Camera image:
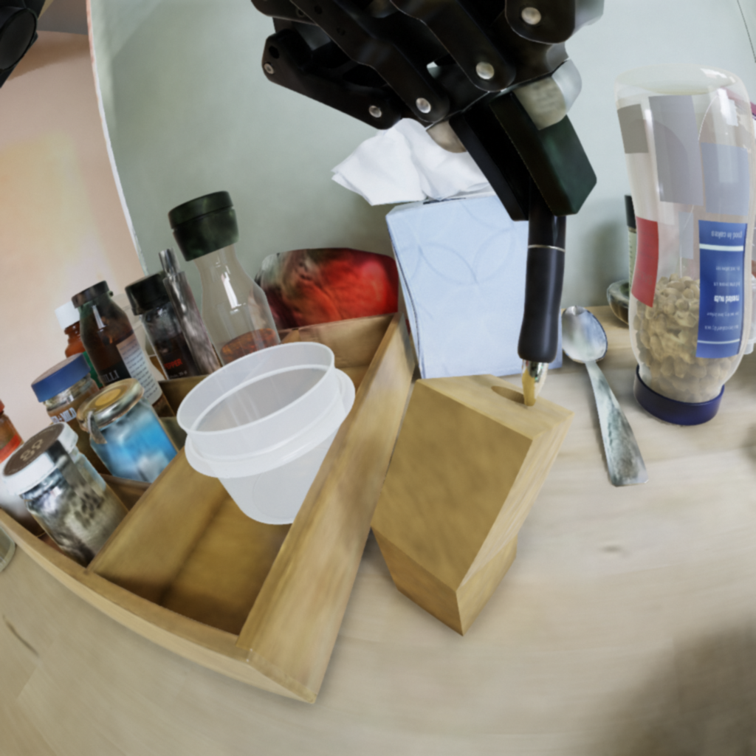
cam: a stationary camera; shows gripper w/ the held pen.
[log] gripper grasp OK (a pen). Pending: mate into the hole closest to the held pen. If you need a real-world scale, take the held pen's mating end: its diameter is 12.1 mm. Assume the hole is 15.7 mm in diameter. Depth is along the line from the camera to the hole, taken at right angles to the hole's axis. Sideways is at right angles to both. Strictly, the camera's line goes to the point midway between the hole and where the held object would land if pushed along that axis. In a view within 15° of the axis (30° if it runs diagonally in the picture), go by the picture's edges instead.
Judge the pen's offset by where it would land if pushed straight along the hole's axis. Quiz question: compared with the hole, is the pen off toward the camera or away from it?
Toward it
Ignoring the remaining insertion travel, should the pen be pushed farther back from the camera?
Yes.
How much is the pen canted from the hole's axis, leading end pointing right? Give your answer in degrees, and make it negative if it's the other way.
12
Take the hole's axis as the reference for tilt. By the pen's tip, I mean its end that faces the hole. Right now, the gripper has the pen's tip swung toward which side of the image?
Right
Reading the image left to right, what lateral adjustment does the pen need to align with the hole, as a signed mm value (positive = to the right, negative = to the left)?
-6 mm
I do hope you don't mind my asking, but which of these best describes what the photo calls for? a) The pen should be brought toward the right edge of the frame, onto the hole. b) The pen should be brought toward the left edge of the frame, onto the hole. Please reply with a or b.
b
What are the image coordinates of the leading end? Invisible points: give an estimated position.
(529,405)
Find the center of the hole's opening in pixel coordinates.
(512,395)
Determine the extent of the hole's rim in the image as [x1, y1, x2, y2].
[491, 385, 534, 405]
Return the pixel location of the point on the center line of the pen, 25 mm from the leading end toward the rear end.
(540,322)
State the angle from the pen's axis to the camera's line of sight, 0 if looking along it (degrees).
76
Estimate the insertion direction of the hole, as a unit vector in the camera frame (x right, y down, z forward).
[-0.25, 0.93, 0.28]
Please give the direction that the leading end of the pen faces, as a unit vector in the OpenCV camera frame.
[-0.06, 0.97, 0.22]
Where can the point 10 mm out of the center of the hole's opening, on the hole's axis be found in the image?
(522,367)
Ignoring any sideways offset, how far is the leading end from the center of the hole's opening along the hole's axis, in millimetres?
1 mm
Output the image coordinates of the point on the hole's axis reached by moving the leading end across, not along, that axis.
(514,391)
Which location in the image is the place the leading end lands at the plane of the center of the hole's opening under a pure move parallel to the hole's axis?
(527,408)
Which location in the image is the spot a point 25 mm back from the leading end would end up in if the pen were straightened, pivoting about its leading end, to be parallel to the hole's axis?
(556,326)
